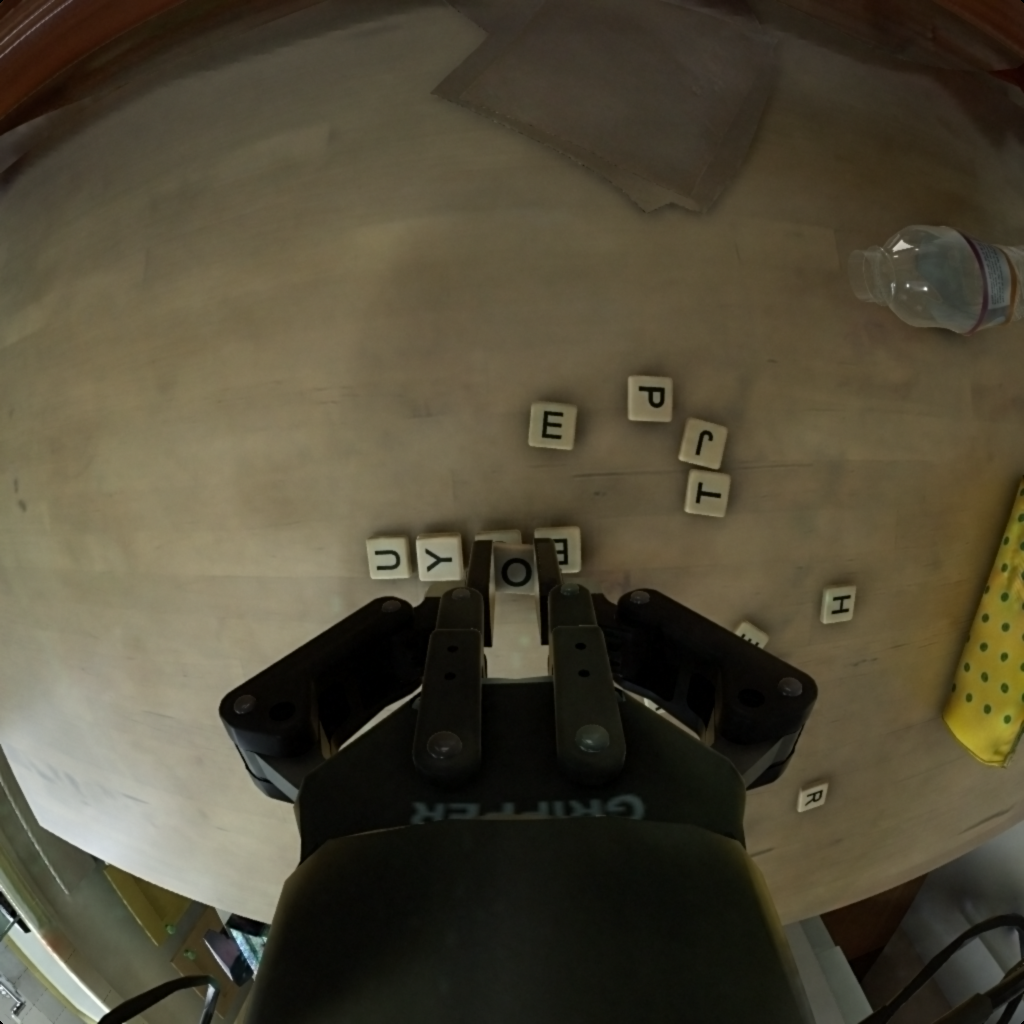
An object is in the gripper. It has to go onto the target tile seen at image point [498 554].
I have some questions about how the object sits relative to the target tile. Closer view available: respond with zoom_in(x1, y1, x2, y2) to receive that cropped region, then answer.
zoom_in(420, 480, 580, 640)
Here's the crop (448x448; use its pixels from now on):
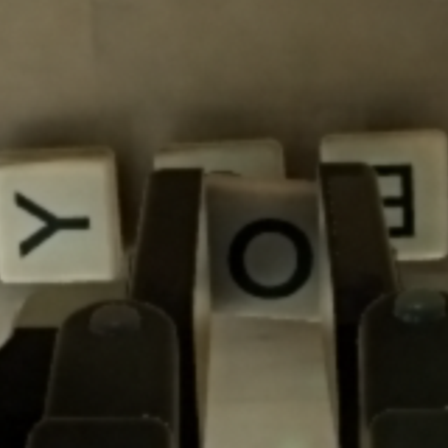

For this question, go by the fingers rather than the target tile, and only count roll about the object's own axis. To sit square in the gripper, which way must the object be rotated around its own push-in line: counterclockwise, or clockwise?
It must be rotated counterclockwise, by 6 degrees.

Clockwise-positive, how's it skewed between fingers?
+6°

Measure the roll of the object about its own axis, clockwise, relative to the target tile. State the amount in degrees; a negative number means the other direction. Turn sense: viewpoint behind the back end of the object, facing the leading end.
8

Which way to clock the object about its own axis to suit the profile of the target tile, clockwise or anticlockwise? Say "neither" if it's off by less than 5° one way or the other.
Anticlockwise

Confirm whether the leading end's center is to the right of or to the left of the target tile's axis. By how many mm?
8 mm right

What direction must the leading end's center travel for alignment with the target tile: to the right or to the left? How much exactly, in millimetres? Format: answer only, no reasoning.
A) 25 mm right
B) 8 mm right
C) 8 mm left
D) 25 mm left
C

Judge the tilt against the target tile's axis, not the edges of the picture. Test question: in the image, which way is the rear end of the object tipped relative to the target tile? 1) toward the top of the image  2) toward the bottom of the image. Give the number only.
2

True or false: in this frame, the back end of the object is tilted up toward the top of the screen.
False
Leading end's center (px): [269, 241]
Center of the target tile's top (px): [220, 209]
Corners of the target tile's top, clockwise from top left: [151, 149], [280, 142], [288, 267], [161, 273]
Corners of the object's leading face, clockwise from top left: [201, 171], [348, 182], [334, 309], [193, 297]
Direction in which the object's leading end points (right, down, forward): [0.03, -0.37, 0.93]

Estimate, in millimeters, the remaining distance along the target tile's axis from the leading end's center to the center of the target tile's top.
Unclear when looking along the axis: probably 18 to 40 mm. A side view would help.
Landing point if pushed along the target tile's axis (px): [275, 202]
